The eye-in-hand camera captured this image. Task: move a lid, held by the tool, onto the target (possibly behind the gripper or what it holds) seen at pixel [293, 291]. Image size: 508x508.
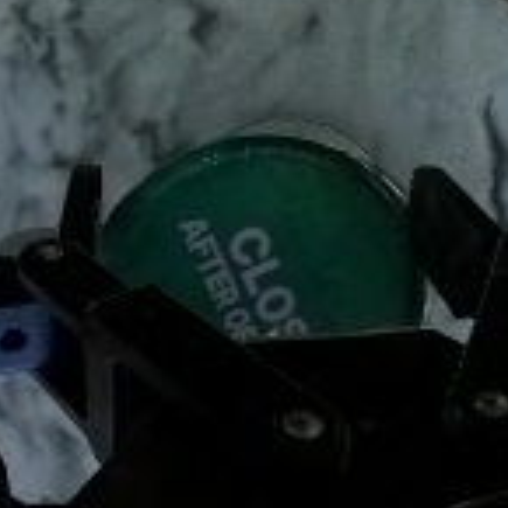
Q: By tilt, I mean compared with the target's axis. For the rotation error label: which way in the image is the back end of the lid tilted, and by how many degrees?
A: Right, 11°
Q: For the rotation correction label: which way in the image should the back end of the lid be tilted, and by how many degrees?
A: Left, 11°
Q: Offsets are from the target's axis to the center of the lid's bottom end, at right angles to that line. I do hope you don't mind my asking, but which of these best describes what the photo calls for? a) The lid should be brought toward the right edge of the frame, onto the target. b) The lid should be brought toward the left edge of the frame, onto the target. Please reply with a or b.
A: a
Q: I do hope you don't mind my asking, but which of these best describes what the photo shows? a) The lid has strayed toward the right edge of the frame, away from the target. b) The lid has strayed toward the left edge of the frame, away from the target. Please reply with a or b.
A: b
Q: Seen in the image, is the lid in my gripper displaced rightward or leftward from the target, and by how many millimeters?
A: Leftward, 10.3 mm
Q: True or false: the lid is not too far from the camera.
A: True
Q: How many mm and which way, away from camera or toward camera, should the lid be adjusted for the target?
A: 5.7 mm away from the camera.
